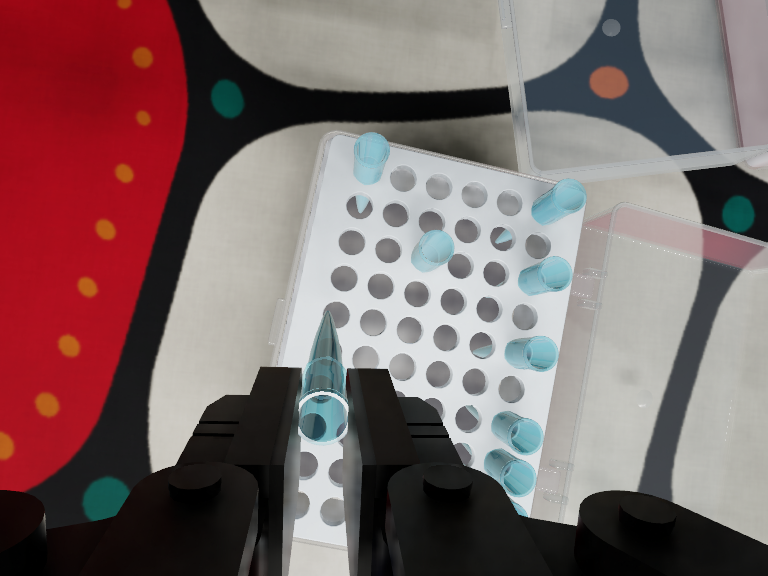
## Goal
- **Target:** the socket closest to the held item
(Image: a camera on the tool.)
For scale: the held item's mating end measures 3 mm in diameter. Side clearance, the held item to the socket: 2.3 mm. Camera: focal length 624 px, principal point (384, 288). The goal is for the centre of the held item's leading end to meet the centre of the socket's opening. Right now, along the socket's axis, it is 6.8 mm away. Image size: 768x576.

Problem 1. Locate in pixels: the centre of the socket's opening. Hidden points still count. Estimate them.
(336, 314)
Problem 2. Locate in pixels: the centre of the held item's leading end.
(327, 313)
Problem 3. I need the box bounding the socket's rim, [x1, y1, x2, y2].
[323, 300, 349, 327]
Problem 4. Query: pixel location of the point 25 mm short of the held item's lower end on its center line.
(326, 338)
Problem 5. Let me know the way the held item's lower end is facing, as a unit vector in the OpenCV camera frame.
[-0.08, -0.19, 0.98]
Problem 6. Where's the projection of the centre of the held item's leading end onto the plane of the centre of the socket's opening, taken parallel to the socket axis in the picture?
(327, 314)
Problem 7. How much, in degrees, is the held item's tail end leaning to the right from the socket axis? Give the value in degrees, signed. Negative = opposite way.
-1
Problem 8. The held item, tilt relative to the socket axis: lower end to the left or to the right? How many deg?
1° right
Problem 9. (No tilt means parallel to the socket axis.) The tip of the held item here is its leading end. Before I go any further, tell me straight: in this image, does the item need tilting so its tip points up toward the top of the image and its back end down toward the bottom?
No
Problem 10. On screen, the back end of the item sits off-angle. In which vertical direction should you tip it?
Up
